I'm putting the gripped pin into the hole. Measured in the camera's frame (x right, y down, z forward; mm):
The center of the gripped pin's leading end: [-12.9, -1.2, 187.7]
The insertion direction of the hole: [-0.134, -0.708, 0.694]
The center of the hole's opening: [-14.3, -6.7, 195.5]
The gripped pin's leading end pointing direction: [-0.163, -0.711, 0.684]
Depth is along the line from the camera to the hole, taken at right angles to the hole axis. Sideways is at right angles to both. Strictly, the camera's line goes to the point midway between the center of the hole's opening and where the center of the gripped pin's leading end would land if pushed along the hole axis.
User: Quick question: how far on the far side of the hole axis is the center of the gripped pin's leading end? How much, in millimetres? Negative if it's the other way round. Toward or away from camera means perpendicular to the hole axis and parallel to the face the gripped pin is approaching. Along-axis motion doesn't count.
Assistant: -1.7
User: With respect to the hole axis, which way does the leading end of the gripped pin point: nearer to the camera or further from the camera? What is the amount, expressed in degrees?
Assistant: 0.6° nearer
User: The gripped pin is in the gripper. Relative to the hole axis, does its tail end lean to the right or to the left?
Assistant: right
